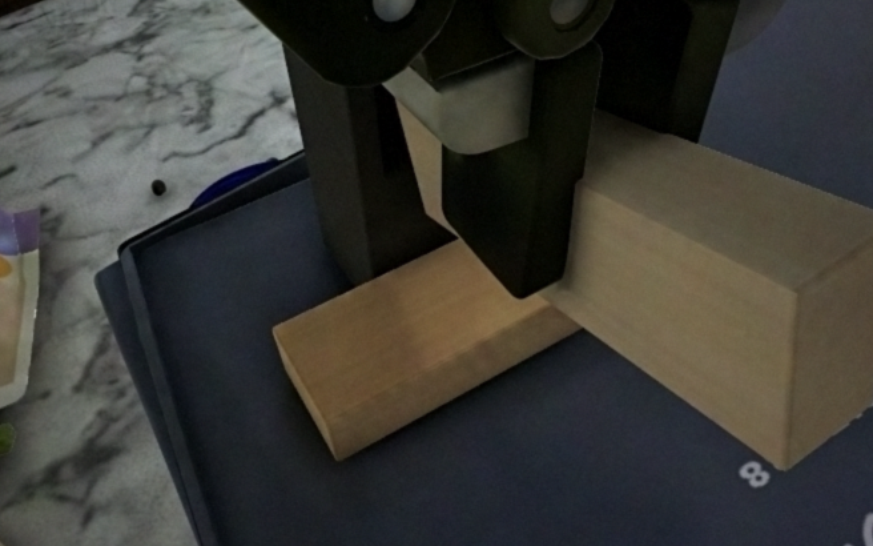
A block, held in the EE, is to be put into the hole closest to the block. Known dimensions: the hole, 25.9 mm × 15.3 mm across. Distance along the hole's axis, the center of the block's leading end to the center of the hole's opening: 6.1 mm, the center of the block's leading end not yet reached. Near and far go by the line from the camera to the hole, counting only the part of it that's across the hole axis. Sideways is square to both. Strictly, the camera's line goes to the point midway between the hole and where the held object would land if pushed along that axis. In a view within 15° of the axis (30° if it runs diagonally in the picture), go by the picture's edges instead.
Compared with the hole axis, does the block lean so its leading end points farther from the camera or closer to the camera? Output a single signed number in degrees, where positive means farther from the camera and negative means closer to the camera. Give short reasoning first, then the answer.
If it were straight, the block would be seen about 48° from end-on
It's seen about 37° from end-on
Its rear end leans 48 - 37 = 11° closer to the camera, so its leading end points farther from the camera
=> 11
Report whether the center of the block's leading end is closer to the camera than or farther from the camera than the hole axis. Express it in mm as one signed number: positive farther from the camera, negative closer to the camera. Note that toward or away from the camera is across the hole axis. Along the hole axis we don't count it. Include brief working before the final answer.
Leading end at x=443, y=137, hole at x=415, y=109
Gap along the axis ≈ 6.1 mm
Pushed straight in, it lands at x=425, y=120
Its miss has a component of 14.4 px farther from the camera
Scale that way ≈ 3.93 px/mm
Offset = 14.4 / 3.93 = 3.7 mm
=> 3.7
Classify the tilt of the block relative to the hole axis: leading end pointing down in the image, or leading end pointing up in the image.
down
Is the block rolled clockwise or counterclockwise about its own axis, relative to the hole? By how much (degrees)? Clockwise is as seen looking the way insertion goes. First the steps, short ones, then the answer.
Across its leading end, its midline runs from x=408, y=155 to x=477, y=121
Matched to the hole, that would run from x=408, y=153 to x=477, y=122
So it's rolled about 3° counterclockwise
=> 3° counterclockwise
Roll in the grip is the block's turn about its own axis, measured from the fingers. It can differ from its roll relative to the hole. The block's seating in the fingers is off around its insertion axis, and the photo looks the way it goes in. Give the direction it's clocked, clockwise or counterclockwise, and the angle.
counterclockwise, 5°
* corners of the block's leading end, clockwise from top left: x=390, y=88, x=464, y=55, x=489, y=180, x=424, y=214
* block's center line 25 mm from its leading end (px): x=530, y=185
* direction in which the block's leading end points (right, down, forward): [-0.49, -0.40, 0.78]
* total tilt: 15°
